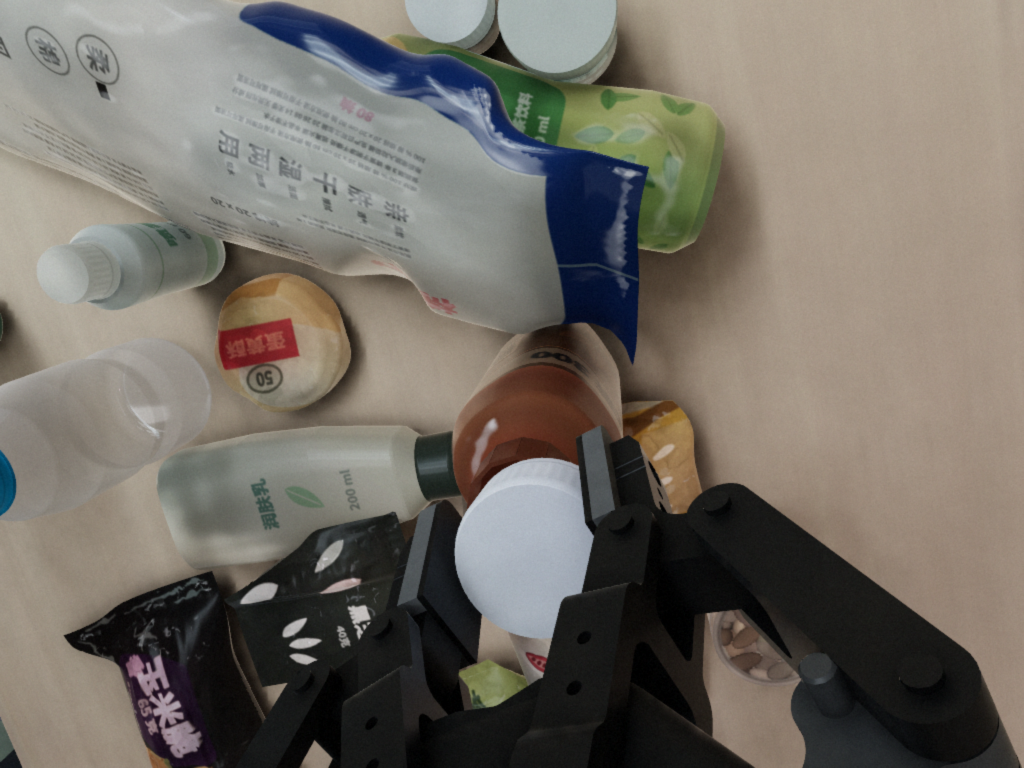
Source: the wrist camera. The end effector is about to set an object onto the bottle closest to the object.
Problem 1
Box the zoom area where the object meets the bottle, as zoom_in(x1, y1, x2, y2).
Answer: zoom_in(410, 330, 740, 660)
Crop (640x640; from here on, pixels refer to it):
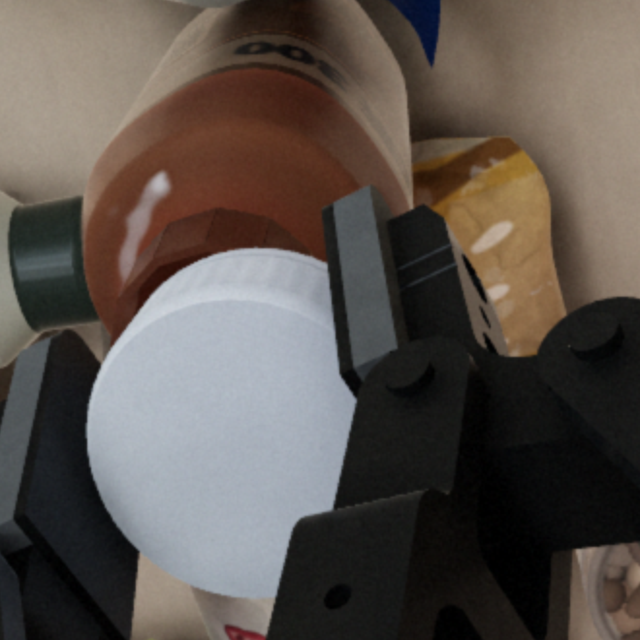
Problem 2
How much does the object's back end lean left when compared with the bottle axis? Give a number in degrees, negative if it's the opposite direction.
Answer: 5
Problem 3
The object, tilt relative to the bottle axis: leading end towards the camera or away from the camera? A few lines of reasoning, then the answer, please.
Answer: Leading end at [267, 388]
20 mm back along its center line: [242, 448]
If it were straight, that would be at [253, 462]
The difference has a component of 10.2 px towards the camera
At about 7.7 px/mm, that's 10.2 / 7.7 = 1.3 mm
Its back end leans asin(1.3 / 20) = 4° that way, so its leading end points away from the camera
Final answer: away
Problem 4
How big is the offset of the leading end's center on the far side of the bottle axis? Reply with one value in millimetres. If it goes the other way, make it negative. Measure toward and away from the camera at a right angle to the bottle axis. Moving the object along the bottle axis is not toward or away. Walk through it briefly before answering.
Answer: Leading end at [267, 388], bottle at [215, 345]
Gap along the axis ≈ 33.6 mm
Pushed straight on, it lands at [285, 293]
Its miss has a component of 67.3 px towards the camera
Scale that way ≈ 6.08 px/mm
Offset = 67.3 / 6.08 = 11.1 mm
Final answer: -11.1
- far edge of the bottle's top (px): [193, 439]
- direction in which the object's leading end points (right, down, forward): [0.19, -0.17, 0.97]
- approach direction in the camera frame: [0.13, -0.25, 0.96]
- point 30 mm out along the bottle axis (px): [189, 435]
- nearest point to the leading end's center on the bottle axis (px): [186, 447]
